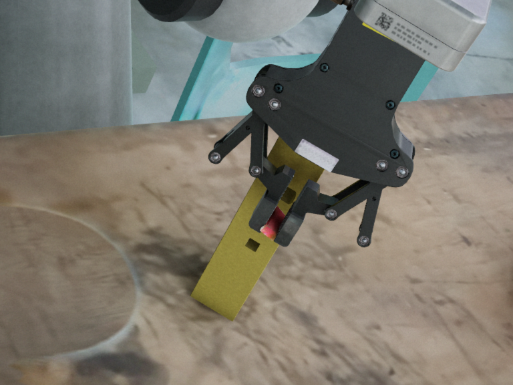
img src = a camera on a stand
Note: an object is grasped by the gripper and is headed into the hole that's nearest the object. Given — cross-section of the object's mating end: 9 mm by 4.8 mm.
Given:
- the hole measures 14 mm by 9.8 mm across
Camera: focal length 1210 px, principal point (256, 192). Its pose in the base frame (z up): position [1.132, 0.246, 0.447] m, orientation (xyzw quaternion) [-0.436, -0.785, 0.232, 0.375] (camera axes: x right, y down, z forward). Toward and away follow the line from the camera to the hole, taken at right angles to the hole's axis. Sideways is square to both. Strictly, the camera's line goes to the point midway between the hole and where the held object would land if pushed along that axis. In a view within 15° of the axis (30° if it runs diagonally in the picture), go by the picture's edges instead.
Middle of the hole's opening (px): (283, 192)
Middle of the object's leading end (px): (278, 210)
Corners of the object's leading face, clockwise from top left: (270, 206), (276, 202), (286, 215), (279, 218)
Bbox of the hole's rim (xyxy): [269, 181, 296, 204]
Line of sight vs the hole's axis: 37 deg
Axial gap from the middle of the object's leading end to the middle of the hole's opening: 16 mm
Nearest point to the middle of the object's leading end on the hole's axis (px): (273, 208)
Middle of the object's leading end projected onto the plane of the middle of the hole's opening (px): (287, 195)

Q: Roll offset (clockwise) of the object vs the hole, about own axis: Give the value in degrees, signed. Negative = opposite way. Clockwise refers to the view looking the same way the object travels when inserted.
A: +26

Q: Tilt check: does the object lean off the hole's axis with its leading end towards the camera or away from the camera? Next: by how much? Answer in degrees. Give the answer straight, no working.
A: 8 deg away

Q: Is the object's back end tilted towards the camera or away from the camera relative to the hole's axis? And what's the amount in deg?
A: 8 deg towards

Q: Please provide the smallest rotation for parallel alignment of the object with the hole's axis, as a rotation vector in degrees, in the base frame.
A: [0, 8, -5]

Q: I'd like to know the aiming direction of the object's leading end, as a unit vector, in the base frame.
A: [-0.99, -0.08, -0.13]

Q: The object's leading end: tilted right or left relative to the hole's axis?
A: Left

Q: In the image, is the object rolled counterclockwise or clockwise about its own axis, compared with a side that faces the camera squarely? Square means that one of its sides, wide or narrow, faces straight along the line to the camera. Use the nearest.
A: Clockwise

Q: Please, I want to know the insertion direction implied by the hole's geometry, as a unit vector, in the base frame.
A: [-1.00, 0.00, 0.00]

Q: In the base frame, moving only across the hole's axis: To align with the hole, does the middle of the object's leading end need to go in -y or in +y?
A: -y

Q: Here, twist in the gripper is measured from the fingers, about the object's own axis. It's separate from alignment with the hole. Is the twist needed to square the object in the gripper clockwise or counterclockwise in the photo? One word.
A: counterclockwise
